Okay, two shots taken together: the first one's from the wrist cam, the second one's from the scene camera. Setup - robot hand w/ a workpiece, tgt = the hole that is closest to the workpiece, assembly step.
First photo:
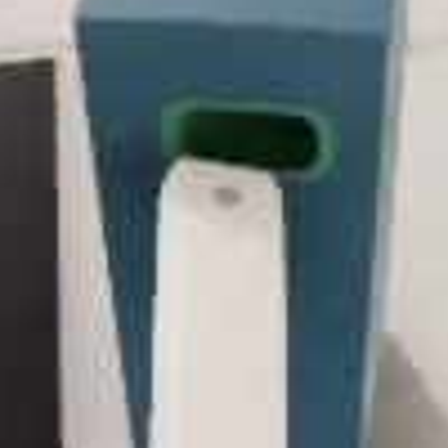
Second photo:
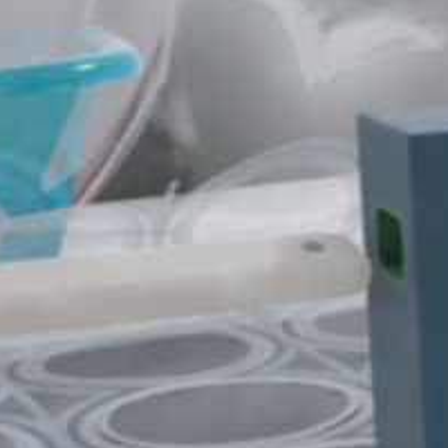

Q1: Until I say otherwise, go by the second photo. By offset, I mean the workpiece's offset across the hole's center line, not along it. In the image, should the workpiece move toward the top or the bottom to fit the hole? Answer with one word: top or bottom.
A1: top

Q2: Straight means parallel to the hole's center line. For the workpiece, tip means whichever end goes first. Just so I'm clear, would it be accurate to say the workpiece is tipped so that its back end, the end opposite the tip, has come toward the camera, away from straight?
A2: Yes

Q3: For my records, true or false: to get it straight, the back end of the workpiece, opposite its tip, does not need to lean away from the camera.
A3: False

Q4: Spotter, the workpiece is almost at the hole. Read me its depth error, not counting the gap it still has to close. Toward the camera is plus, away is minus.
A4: -3 mm

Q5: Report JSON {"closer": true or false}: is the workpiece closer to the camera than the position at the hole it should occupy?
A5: {"closer": false}

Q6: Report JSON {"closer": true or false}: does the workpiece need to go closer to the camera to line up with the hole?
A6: {"closer": true}

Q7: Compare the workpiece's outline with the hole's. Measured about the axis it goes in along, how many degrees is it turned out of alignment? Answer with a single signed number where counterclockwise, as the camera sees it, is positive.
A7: -15 degrees
